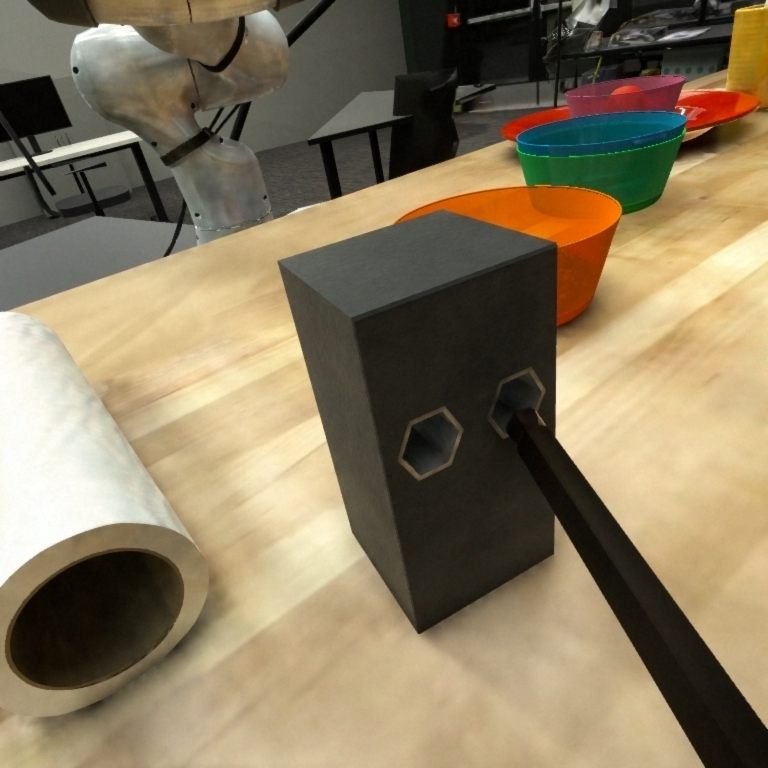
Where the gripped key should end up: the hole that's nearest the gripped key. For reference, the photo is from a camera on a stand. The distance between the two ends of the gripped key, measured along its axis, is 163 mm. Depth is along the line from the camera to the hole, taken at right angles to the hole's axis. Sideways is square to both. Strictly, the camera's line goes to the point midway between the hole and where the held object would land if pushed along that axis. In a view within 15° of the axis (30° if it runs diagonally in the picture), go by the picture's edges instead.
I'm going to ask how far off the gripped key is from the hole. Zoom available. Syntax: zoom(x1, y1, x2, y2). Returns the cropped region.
zoom(440, 300, 670, 530)
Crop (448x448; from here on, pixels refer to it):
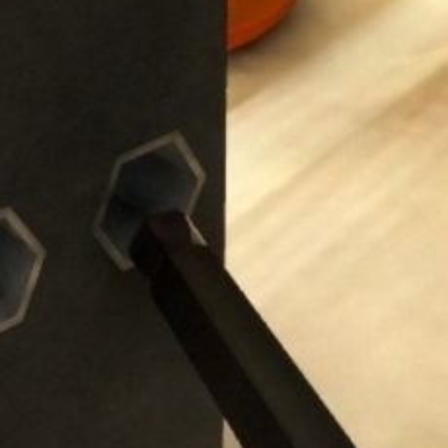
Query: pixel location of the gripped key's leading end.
[155, 231]
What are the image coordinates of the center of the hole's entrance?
[149, 202]
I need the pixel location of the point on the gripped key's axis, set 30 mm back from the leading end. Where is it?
[264, 401]
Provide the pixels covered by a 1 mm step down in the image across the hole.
8.5
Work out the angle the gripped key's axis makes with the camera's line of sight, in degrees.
38.5°
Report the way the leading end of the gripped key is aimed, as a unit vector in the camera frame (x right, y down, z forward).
[-0.12, -0.48, 0.87]
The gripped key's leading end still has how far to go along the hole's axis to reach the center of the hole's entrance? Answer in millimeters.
1.2 mm
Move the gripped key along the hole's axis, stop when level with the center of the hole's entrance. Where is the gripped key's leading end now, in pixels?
[149, 227]
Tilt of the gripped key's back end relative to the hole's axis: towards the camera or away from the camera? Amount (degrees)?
Towards, 14.9°
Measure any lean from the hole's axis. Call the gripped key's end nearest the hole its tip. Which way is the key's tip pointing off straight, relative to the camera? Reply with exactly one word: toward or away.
away
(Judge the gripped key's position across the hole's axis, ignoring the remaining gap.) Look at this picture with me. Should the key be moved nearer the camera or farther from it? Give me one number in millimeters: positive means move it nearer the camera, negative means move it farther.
+2.6 mm
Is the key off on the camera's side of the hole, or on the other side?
the other side
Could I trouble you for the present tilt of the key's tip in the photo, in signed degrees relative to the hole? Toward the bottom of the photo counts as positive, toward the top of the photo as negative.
-13.4°
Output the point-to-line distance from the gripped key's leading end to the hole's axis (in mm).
3.6 mm
